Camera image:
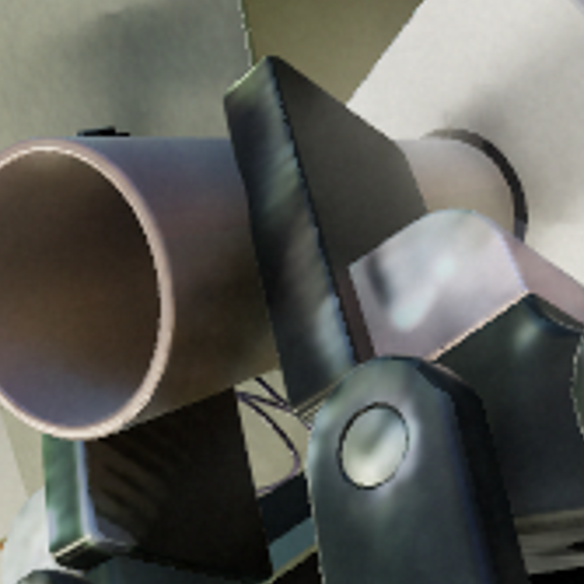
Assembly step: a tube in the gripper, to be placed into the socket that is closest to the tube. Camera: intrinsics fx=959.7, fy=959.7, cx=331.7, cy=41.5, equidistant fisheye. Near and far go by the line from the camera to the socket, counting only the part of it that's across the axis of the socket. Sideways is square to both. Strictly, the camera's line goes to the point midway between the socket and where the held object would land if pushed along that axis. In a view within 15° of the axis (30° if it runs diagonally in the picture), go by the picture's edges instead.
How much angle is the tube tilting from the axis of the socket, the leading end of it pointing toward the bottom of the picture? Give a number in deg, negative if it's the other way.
4.9

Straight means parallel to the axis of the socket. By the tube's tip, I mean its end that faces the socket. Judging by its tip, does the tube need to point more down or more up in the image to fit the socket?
up

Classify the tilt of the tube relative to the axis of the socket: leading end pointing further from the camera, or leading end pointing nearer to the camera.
further

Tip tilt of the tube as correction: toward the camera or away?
As correction, the tip should be tilted 20.3° toward the camera.
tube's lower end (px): (441, 214)
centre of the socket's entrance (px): (459, 204)
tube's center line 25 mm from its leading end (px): (378, 228)
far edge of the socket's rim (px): (406, 231)
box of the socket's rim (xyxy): [396, 127, 527, 278]
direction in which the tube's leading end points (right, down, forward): [0.44, 0.09, 0.89]
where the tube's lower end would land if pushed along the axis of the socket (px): (458, 206)
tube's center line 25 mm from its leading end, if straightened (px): (337, 265)
